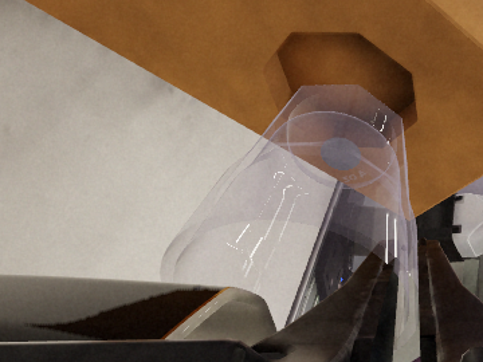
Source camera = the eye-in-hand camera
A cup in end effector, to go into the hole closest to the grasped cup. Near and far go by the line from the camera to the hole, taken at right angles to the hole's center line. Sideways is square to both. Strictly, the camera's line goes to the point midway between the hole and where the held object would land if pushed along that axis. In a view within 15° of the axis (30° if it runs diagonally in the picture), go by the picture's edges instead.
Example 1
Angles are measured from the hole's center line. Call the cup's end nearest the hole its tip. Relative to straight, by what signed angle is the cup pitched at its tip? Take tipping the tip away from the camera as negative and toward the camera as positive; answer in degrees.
-12.2°

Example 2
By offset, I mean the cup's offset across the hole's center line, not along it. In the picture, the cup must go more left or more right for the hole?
More left

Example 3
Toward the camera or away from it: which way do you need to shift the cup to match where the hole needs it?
Toward

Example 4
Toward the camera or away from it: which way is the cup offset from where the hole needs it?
Away

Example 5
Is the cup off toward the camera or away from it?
away
